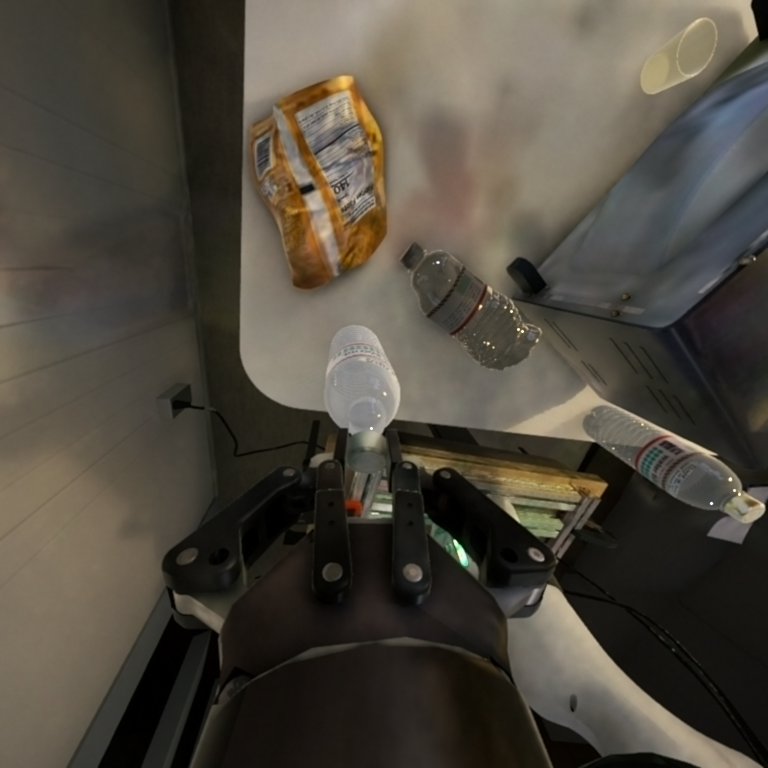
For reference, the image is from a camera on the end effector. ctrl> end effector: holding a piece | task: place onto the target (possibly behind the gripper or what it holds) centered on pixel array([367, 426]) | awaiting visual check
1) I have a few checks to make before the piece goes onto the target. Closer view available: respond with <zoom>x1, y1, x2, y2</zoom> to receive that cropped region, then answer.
<zoom>310, 400, 410, 500</zoom>
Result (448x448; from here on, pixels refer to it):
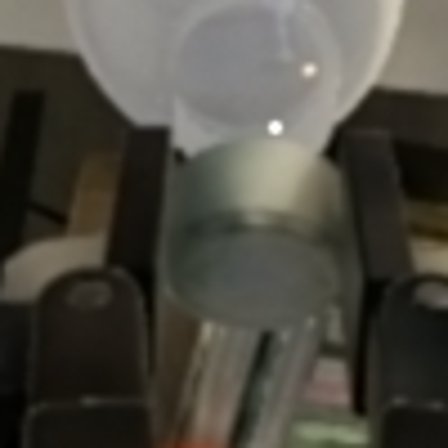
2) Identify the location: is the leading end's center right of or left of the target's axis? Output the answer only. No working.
left
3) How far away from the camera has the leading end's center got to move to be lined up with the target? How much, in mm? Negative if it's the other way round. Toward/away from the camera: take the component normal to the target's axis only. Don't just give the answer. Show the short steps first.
Leading end at x=257, y=200, target at x=255, y=118
Gap along the axis ≈ 6.8 mm
Pushed straight on, it lands at x=254, y=174
Its miss has a component of 55.0 px farther from the camera
Scale that way ≈ 5.59 px/mm
Offset = 55.0 / 5.59 = 9.8 mm
Answer: -9.8
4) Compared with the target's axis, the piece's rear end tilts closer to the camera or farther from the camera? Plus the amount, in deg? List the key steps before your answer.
If it were straight, the piece would be seen about 36° from end-on
It's seen about 50° from end-on
Its rear end leans 50 - 36 = 14° farther from the camera, so its leading end points closer to the camera
Answer: 14° farther
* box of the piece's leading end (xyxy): [166, 138, 348, 257]
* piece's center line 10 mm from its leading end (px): x=255, y=256
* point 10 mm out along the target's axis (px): x=261, y=155
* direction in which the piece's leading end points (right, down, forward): [-0.02, -0.62, 0.79]
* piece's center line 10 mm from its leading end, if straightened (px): x=263, y=242
